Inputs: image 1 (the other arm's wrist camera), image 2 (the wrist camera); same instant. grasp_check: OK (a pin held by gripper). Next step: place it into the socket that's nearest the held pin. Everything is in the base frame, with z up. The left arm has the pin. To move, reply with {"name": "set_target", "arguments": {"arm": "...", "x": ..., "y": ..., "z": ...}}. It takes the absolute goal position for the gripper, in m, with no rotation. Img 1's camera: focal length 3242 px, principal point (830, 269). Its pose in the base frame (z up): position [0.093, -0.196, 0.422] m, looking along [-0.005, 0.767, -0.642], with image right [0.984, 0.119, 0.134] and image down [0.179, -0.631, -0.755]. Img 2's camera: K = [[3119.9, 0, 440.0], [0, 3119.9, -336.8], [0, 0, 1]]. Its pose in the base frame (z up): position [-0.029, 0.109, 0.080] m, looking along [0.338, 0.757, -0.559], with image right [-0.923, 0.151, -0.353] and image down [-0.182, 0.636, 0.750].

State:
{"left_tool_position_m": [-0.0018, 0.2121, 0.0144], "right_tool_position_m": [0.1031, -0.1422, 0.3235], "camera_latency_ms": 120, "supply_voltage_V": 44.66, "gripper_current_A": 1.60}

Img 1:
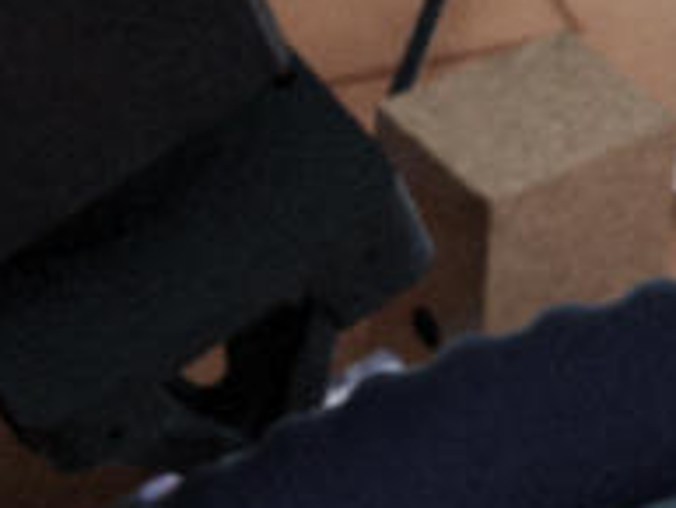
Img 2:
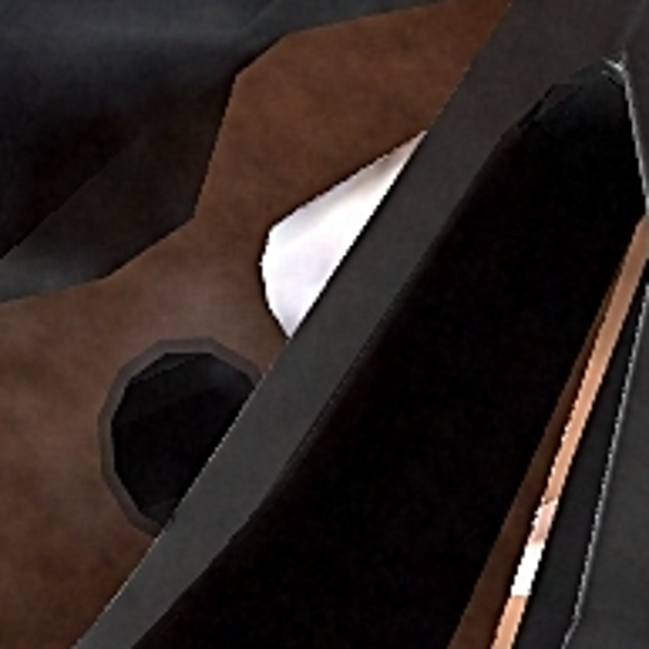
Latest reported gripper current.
1.60 A
